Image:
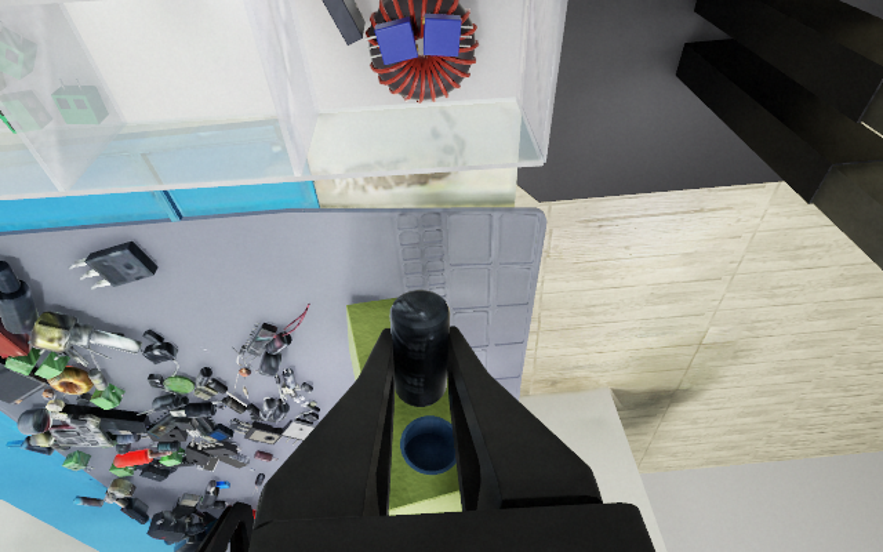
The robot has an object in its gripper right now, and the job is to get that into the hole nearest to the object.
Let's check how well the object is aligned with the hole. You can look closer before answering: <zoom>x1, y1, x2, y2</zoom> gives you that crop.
<zoom>260, 230, 550, 520</zoom>
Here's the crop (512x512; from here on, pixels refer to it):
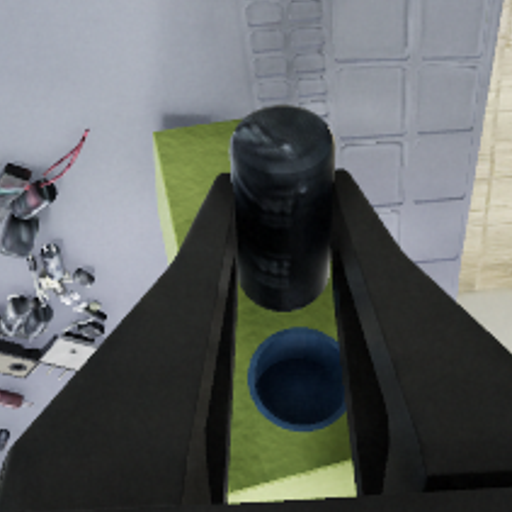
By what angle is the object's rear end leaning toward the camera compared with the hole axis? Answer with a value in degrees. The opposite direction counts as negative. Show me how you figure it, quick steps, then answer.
If it were straight, the object would be seen about 32° from end-on
It's seen about 37° from end-on
Its rear end leans 37 - 32 = 5° away from the camera, so its leading end points toward the camera
=> -5
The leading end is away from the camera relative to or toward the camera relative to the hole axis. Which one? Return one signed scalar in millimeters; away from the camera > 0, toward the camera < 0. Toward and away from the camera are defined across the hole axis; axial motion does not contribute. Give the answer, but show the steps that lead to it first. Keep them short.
Leading end at (283, 277), hole at (301, 377)
Gap along the axis ≈ 15.7 mm
Pushed straight in, it lands at (278, 316)
Its miss has a component of 56.4 px away from the camera
Scale that way ≈ 4.28 px/mm
Offset = 56.4 / 4.28 = 13.2 mm
=> 13.2
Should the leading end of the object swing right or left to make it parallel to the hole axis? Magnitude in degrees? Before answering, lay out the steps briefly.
Leading end at (283, 277)
30 mm back along its center line: (281, 177)
If it were straight, that would be at (294, 188)
The difference has a component of 14.2 px left
At about 5.39 px/mm, that's 14.2 / 5.39 = 2.6 mm
Its rear end leans asin(2.6 / 30) = 5° that way, so its leading end points right
=> 5 degrees left
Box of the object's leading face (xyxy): [239, 242, 327, 315]
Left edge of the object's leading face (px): (239, 273)
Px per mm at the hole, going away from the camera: 4.5
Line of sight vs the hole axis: 26 degrees
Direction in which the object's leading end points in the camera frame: [-0.02, 0.77, 0.63]
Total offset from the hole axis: 14.8 mm
